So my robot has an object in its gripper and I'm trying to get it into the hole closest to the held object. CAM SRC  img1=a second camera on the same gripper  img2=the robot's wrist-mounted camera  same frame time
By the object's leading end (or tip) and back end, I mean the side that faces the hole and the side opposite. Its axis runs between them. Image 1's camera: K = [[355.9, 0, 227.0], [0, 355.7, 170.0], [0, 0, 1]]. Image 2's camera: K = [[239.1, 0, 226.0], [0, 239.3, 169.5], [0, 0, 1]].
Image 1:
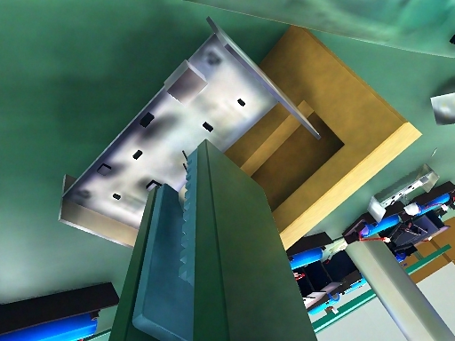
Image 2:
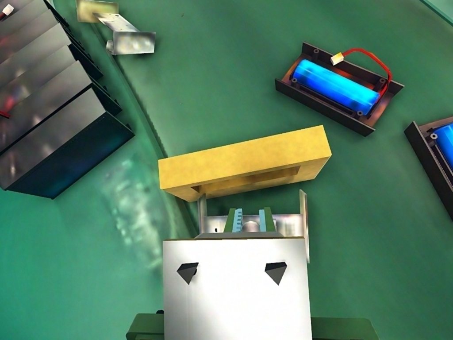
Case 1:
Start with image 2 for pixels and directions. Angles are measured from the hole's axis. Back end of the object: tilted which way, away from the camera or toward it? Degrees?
Away from the camera, 21°
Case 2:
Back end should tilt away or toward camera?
toward
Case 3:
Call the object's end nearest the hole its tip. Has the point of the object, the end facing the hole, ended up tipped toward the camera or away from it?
Toward the camera
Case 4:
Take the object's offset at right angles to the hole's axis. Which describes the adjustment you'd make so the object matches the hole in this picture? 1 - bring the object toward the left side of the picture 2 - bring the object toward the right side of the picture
1
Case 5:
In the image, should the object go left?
Yes
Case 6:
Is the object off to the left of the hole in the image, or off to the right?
It's off to the right.
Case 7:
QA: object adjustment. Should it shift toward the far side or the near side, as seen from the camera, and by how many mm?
Near side, 3.2 mm
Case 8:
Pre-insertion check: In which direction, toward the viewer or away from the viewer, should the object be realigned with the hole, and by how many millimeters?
Toward the viewer, 3.2 mm
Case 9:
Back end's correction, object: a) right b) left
a
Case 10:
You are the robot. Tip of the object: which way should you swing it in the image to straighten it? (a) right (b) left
b
